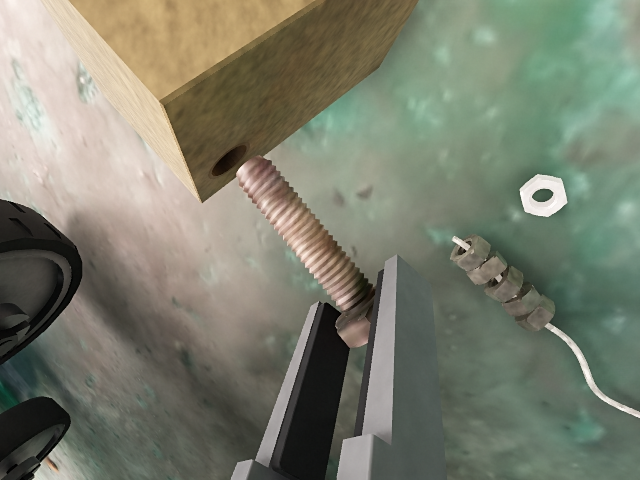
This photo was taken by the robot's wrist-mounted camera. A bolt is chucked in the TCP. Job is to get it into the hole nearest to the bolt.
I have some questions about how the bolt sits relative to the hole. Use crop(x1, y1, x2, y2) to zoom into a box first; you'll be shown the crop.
crop(180, 60, 400, 280)
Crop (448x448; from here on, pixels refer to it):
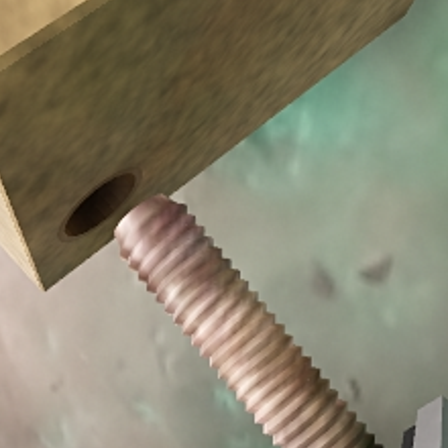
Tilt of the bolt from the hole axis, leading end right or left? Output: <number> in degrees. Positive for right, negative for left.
2
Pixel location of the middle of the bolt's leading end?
x=140, y=216
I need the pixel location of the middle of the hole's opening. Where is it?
x=100, y=205
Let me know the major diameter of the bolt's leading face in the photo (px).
71 px
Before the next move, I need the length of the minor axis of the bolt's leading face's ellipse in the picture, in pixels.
22 px
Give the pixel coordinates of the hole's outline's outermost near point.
x=89, y=194
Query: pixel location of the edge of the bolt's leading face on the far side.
x=147, y=224
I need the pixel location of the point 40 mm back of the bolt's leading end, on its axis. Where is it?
x=324, y=439
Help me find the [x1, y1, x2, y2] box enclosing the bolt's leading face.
[111, 191, 168, 239]
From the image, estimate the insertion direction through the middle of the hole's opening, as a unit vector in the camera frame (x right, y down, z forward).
[-0.67, -0.75, -0.02]
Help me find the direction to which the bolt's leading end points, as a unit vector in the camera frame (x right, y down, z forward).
[-0.63, -0.77, 0.01]
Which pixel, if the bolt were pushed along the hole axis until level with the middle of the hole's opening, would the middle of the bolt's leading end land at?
x=117, y=190
